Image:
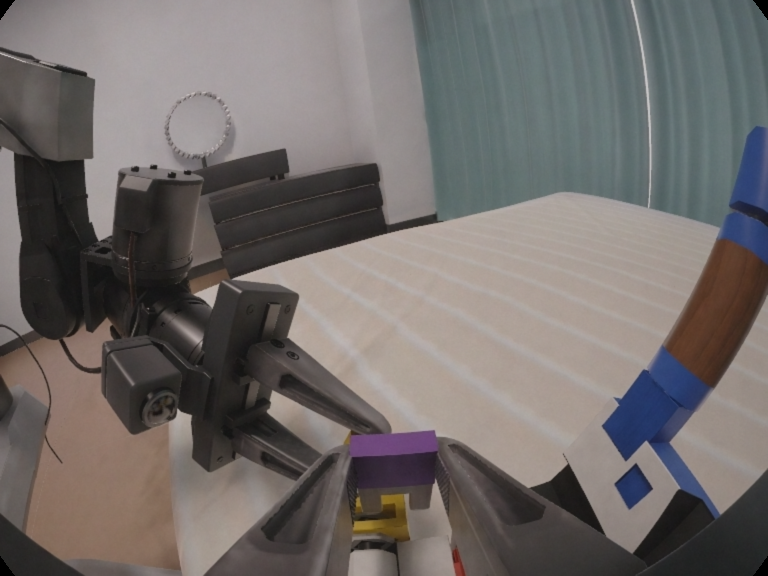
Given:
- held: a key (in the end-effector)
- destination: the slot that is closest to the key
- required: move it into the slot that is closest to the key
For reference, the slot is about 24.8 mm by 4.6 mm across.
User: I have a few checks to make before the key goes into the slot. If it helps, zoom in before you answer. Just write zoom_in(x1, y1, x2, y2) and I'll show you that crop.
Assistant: zoom_in(300, 356, 520, 576)
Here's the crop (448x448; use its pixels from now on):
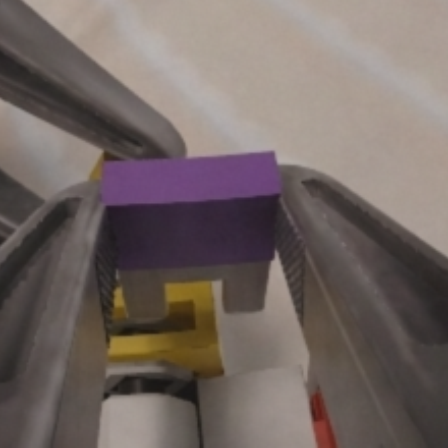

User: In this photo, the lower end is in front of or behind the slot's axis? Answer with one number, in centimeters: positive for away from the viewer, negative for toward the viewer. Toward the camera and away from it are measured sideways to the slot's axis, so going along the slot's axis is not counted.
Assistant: -0.38

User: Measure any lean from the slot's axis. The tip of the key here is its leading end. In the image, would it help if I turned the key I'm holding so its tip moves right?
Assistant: Yes

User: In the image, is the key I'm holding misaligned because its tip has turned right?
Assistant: No

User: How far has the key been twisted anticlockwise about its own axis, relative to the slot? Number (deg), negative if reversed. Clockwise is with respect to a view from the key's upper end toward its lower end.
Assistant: -1.1

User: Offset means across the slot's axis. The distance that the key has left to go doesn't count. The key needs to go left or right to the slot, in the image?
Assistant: Left

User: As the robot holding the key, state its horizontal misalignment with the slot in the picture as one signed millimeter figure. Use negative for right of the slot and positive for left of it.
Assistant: -12.1 mm
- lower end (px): (195, 314)
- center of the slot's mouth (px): (128, 320)
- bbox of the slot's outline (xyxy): [62, 300, 196, 338]
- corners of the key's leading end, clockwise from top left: (132, 310), (257, 302), (258, 314), (132, 323)
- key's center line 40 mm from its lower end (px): (190, 189)
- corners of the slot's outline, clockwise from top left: (63, 310), (193, 300), (196, 329), (62, 338)
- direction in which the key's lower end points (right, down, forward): [0.04, 0.91, 0.41]
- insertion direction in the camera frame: [0.12, 0.90, 0.42]
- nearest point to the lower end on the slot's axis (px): (125, 315)
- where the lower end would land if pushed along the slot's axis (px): (196, 319)
